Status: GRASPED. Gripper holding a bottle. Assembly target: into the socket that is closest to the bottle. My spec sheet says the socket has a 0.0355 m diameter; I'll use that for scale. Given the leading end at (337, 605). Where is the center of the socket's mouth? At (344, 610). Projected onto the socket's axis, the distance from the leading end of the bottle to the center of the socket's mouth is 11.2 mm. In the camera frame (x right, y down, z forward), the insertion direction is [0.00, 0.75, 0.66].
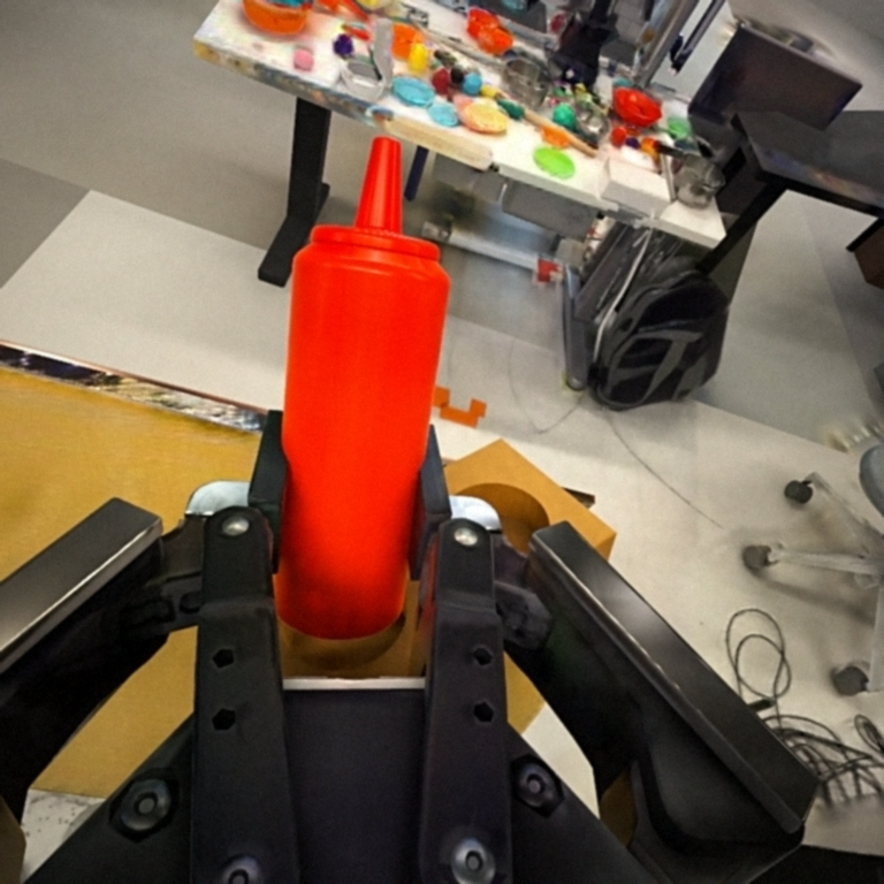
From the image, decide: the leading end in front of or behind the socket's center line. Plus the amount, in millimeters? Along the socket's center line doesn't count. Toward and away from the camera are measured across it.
In front, 5.4 mm
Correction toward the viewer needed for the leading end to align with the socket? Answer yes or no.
No
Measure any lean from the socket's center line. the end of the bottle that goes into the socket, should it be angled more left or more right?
right
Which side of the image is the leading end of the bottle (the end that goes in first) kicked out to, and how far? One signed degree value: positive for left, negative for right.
16°
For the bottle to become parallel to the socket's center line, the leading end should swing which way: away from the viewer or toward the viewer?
Away
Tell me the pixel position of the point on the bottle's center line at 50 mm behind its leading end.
(357, 420)
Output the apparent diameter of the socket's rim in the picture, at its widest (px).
130 px
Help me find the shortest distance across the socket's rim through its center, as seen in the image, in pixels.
108 px
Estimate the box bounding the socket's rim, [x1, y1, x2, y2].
[281, 558, 407, 670]
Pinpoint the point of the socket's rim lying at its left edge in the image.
(280, 628)
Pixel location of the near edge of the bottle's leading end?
(354, 643)
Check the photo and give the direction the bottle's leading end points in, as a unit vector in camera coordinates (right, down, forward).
[-0.14, 0.96, 0.26]
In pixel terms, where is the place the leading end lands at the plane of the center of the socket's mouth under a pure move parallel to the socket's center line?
(343, 628)
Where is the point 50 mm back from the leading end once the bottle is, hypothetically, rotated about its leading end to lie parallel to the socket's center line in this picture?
(306, 467)
